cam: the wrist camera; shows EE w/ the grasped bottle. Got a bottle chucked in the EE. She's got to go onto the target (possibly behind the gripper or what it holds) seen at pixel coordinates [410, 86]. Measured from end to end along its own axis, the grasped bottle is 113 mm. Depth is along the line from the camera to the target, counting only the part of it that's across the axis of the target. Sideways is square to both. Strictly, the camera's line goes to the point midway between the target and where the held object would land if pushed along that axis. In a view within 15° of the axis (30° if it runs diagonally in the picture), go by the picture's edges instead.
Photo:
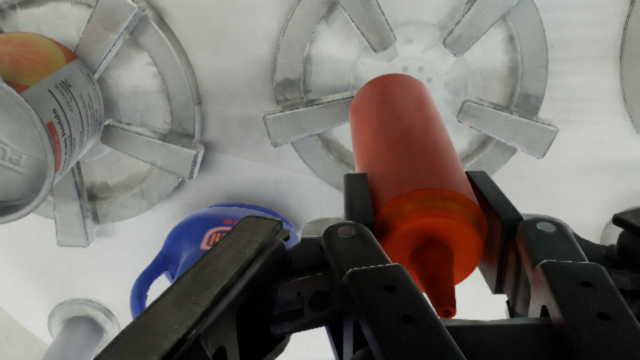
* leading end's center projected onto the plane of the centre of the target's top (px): [383, 91]
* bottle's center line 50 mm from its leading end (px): [408, 175]
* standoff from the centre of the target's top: 35.5 mm
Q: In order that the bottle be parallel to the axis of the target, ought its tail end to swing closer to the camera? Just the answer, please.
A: yes
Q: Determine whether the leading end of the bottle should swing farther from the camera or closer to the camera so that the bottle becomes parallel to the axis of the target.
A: farther
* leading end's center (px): [391, 112]
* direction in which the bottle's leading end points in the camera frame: [0.00, -0.53, 0.85]
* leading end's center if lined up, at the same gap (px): [422, 107]
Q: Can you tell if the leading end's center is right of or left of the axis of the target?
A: left
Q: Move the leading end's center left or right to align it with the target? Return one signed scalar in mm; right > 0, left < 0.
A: 12.4
